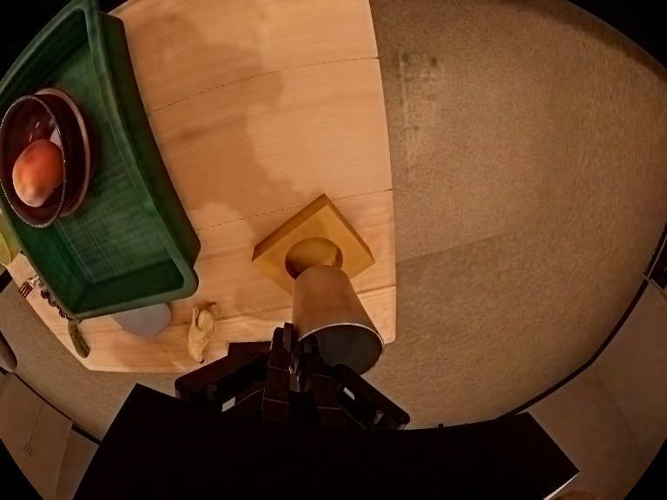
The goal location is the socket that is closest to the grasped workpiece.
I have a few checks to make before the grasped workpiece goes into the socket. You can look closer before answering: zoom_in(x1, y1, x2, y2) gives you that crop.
zoom_in(250, 190, 450, 390)
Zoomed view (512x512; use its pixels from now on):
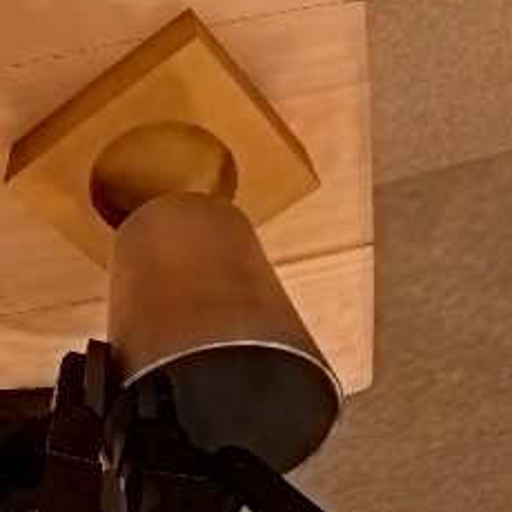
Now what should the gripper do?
Swing the grasped workpiece's rear end 6 deg away from the camera, pivoting on its leading end. Shift the grasped workpiece 4 mm left and 8 mm towards the camera. Then guide it straight in.
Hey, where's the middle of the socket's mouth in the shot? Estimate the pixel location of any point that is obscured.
(164, 185)
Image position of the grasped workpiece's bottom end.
(183, 252)
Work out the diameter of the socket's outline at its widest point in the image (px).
149
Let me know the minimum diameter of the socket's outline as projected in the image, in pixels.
120
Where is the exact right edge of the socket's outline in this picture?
(238, 175)
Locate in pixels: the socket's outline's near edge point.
(155, 121)
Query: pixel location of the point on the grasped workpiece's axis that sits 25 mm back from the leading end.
(191, 290)
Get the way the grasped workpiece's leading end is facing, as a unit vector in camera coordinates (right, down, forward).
[-0.16, -0.45, 0.88]
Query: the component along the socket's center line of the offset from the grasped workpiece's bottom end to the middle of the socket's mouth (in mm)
37
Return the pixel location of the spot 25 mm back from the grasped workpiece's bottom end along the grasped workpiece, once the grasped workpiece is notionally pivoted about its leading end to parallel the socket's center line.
(189, 296)
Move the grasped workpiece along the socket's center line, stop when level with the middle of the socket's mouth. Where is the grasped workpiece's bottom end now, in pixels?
(175, 198)
